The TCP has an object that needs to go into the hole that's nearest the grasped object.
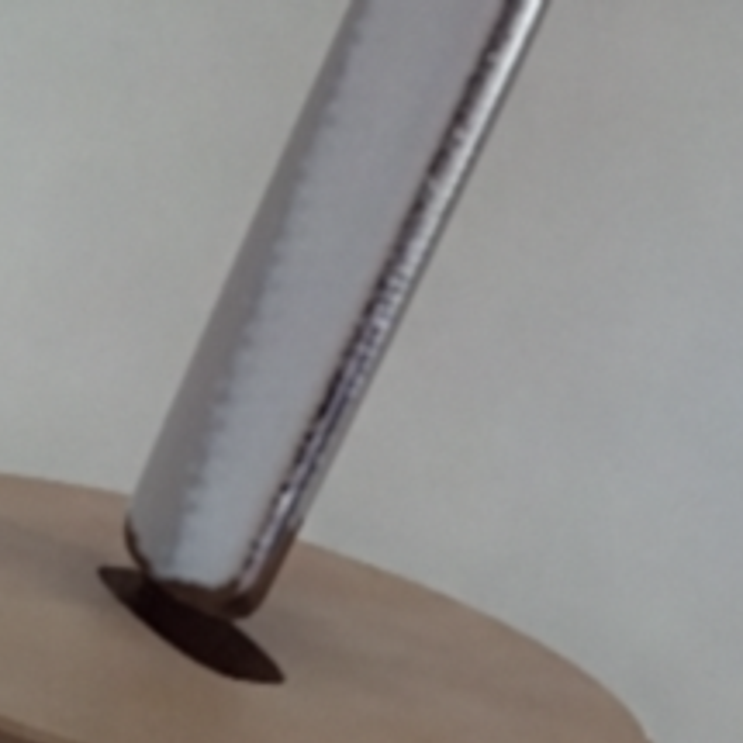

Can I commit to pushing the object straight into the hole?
Not yet. Swing the object's tail end 8.8 degrees left and 4.7 degrees to the near side, pivoting on its leading end. Shift the object 1.3 mm right and 2.8 mm to the near side. Then guide it straight in.

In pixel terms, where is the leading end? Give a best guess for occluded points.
[178, 586]

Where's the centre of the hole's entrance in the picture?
[188, 622]

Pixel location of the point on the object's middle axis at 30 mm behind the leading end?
[366, 174]

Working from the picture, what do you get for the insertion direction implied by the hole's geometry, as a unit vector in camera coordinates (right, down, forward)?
[-0.22, 0.91, 0.35]

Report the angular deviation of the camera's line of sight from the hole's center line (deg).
74.5 degrees

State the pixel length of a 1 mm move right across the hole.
14.9

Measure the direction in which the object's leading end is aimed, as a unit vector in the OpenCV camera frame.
[-0.38, 0.88, 0.29]

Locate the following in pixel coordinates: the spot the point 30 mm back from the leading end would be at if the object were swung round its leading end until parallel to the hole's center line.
[298, 154]

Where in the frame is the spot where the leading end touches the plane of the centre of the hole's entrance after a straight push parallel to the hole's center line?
[172, 607]
